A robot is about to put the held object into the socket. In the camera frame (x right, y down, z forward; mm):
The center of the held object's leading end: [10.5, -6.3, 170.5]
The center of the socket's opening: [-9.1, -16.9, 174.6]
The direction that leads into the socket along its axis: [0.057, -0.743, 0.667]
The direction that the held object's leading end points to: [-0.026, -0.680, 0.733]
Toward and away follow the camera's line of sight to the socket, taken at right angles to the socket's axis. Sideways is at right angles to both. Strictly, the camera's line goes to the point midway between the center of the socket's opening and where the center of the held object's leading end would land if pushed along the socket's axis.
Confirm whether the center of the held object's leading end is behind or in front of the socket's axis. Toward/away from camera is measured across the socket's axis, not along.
Behind

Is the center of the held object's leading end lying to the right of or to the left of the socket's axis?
Right

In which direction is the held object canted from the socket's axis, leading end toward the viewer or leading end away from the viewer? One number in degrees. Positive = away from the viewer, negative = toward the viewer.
5

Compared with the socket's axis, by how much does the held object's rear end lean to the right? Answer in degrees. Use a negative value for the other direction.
4
